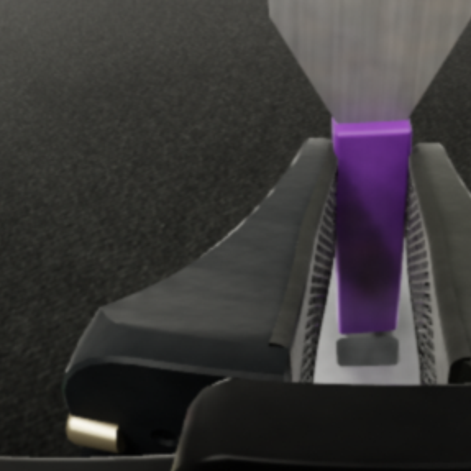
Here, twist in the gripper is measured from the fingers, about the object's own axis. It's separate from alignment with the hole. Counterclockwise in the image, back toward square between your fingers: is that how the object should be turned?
No

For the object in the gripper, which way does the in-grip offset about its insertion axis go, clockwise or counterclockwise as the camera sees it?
counterclockwise

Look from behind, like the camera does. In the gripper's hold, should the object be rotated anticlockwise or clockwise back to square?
It should be rotated clockwise by 7 degrees.

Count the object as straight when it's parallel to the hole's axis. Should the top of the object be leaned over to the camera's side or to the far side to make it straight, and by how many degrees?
To the far side, 4 degrees.

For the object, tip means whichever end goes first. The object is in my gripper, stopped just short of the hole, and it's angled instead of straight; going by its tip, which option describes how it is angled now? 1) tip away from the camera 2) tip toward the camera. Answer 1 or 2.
1

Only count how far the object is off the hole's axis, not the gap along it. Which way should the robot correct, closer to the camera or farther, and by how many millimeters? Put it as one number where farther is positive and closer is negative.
-7.6 mm

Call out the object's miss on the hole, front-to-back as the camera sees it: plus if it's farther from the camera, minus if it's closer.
+7.6 mm

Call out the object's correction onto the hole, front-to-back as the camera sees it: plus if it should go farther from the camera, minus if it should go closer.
-7.6 mm

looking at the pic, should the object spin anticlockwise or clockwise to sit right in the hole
clockwise

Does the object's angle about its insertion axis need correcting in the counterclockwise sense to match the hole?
No.

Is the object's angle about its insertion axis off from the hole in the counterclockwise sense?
Yes.
